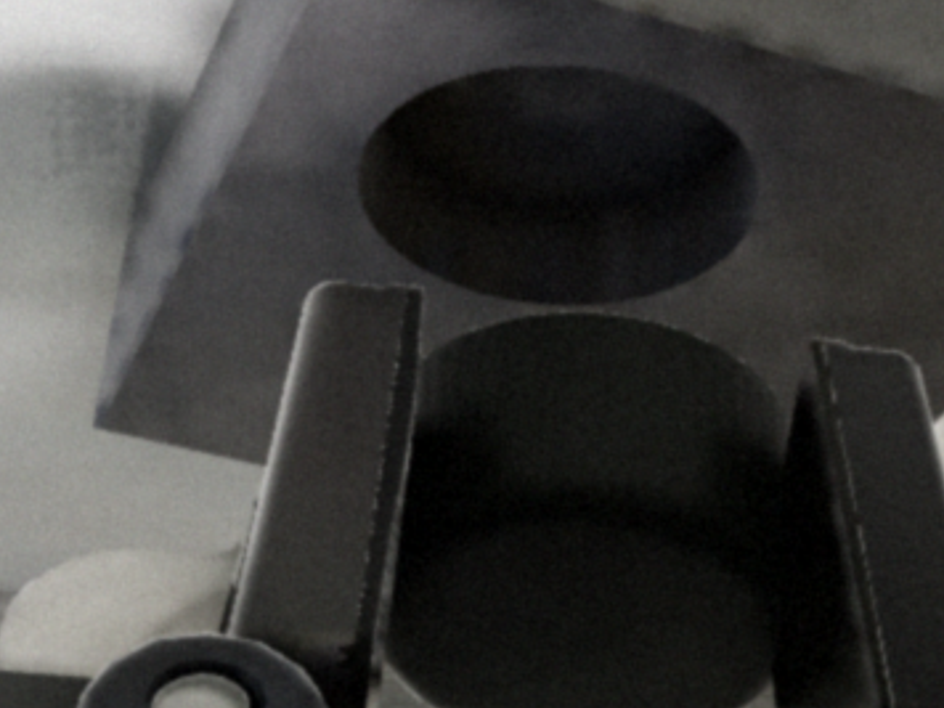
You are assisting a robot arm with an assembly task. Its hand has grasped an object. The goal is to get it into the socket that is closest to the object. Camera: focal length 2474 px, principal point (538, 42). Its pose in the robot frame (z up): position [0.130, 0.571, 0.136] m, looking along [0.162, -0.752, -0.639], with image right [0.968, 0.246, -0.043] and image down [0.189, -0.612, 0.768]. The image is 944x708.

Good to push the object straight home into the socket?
Not yet. Swing the object's tail end 9° away from the viewer, pivoting on its leading end. Shift the object 3 mm to the left. Then guide it straight in.

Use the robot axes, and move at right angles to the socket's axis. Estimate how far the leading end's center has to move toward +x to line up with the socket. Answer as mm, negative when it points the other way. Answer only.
-3

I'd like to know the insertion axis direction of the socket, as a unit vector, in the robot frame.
[0.00, 0.00, -1.00]

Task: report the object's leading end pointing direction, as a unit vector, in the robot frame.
[0.05, -0.15, -0.99]

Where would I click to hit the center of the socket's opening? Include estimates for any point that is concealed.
(557, 192)

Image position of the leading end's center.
(586, 452)

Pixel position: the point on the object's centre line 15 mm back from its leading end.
(577, 636)

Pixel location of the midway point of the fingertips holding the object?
(599, 434)

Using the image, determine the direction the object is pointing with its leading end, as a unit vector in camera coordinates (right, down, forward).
[0.05, -0.66, 0.75]

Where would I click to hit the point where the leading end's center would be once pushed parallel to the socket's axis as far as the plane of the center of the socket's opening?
(595, 191)

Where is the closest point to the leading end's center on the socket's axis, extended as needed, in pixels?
(545, 453)
